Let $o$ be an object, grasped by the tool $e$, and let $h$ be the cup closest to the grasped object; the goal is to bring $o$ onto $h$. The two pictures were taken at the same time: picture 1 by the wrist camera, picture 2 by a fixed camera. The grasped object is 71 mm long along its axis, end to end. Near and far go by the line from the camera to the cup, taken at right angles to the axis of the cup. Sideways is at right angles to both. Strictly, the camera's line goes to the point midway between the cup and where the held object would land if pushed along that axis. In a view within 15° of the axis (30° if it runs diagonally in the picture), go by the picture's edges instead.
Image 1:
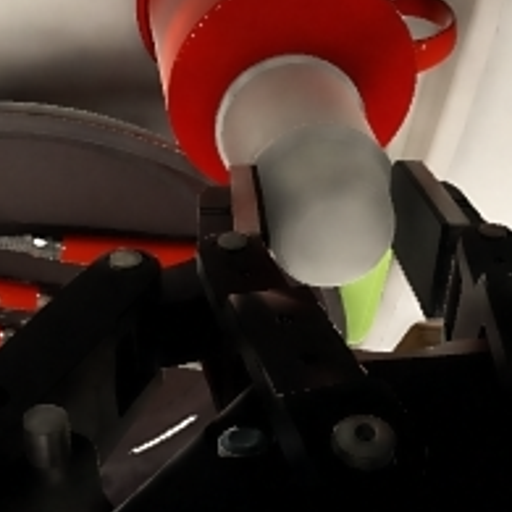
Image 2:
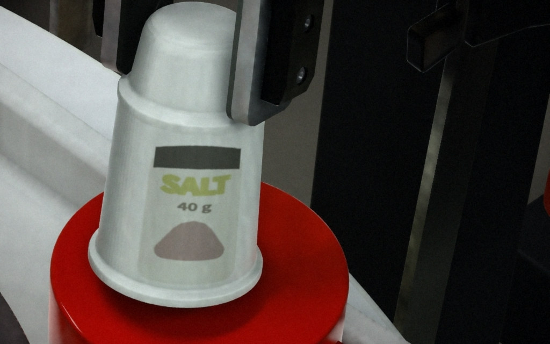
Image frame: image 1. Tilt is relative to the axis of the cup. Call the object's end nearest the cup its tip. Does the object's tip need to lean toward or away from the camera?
It needs to lean toward the camera.

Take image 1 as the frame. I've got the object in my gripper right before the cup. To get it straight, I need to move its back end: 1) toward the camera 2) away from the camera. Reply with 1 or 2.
2

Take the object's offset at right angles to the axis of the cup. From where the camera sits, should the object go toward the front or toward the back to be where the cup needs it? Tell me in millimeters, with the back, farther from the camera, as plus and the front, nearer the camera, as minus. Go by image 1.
-5.5 mm

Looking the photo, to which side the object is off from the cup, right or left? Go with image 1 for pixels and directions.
Left
